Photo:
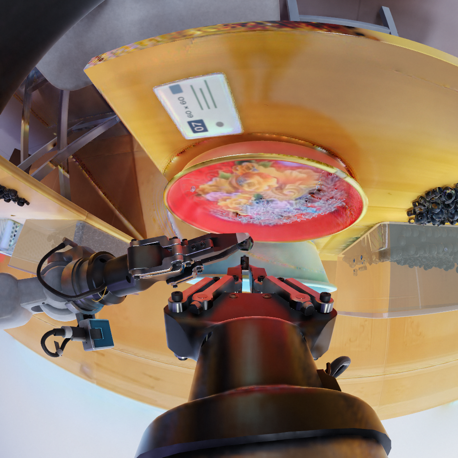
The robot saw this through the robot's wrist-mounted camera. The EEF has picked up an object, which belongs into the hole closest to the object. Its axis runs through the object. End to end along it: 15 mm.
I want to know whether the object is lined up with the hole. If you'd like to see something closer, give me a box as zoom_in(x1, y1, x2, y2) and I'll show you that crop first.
zoom_in(190, 220, 290, 320)
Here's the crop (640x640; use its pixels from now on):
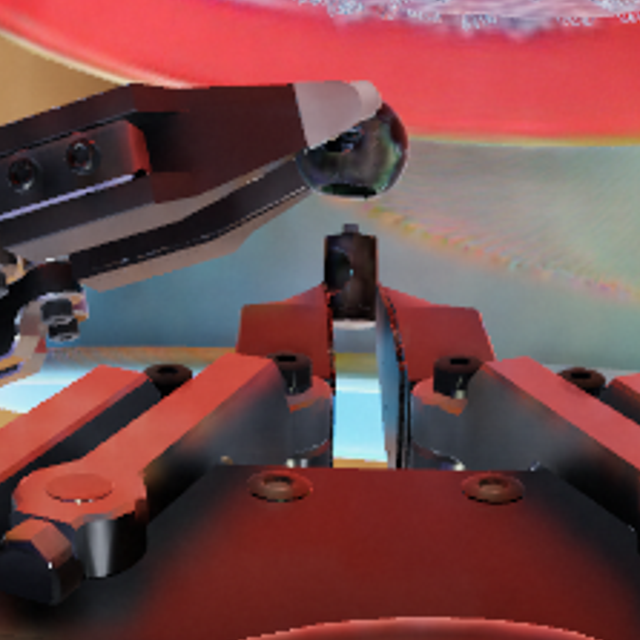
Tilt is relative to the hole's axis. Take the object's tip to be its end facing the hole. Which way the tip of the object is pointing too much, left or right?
It points too much to the left.
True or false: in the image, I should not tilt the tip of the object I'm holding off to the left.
True
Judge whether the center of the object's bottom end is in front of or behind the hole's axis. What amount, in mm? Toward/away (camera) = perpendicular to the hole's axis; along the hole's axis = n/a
in front, 4.2 mm
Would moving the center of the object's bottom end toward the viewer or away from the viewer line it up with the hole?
away
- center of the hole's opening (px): (348, 190)
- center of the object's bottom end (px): (350, 225)
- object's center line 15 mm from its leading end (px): (350, 322)
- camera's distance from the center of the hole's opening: 23.9 cm
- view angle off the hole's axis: 77.3 degrees
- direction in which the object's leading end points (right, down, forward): [0.02, -0.95, 0.31]
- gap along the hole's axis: 6.3 mm
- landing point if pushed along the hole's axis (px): (353, 184)
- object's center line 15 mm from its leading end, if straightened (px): (343, 322)
